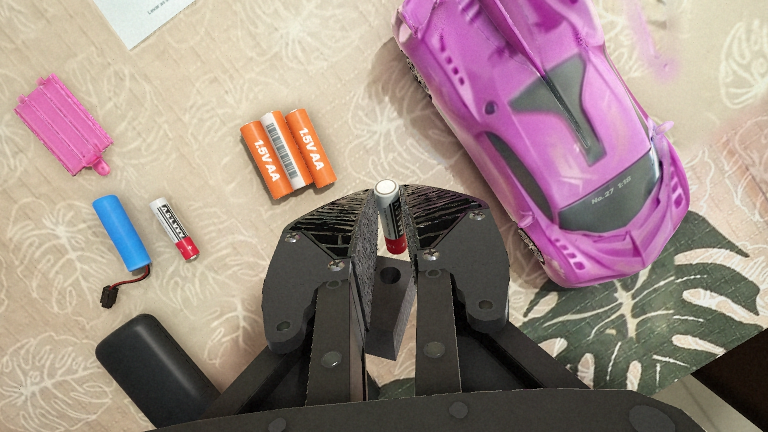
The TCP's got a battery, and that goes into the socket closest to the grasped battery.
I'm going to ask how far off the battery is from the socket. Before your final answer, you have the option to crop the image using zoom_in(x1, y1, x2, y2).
zoom_in(330, 170, 460, 300)
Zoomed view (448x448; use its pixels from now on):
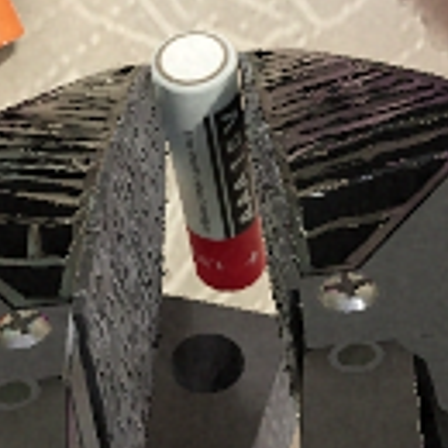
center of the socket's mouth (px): [207, 362]
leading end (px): [231, 268]
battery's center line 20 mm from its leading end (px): [215, 182]
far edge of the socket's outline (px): [204, 333]
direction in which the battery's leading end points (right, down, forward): [0.13, 0.63, 0.76]
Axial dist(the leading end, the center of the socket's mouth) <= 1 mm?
no
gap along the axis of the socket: 25.8 mm
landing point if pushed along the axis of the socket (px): [239, 376]
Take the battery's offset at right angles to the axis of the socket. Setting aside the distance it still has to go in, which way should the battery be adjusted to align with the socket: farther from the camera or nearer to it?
Farther
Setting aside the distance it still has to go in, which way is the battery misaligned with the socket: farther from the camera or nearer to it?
Nearer
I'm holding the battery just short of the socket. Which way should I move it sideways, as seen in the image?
Left.
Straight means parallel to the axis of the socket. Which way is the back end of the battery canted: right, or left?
It's canted left.
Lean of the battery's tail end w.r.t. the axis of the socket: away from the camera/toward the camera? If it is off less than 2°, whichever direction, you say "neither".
toward
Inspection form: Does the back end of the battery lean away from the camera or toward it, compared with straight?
The back end leans 5° toward the camera.
